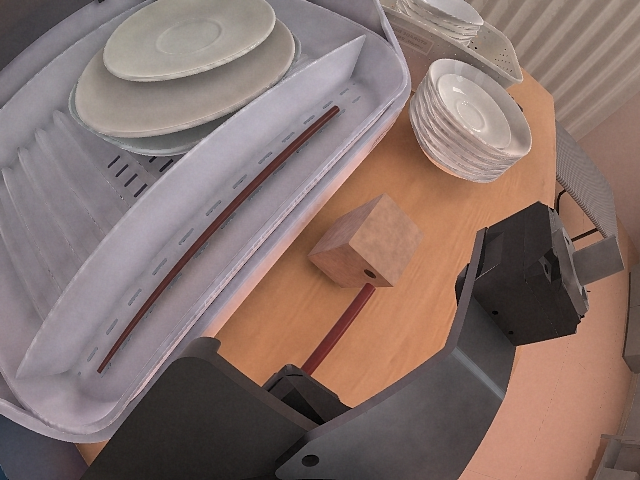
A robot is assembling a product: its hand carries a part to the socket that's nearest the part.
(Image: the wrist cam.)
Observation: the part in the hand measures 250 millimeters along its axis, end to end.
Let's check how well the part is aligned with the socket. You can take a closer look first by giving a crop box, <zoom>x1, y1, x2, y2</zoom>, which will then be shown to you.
<zoom>330, 250, 430, 350</zoom>
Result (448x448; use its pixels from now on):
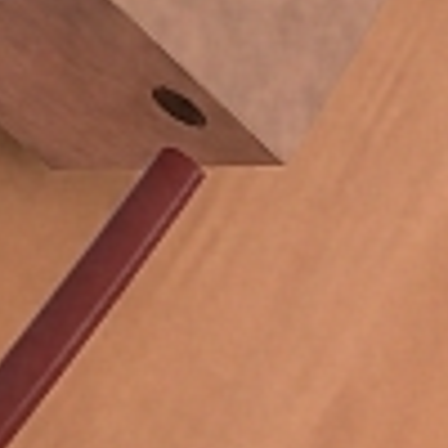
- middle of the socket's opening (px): (179,107)
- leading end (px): (183,163)
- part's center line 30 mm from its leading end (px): (31,367)
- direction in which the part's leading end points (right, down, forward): [0.61, -0.72, 0.34]
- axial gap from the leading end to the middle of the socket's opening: 6 mm
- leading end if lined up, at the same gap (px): (151,148)
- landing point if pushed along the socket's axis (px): (210,121)
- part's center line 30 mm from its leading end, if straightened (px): (39,372)
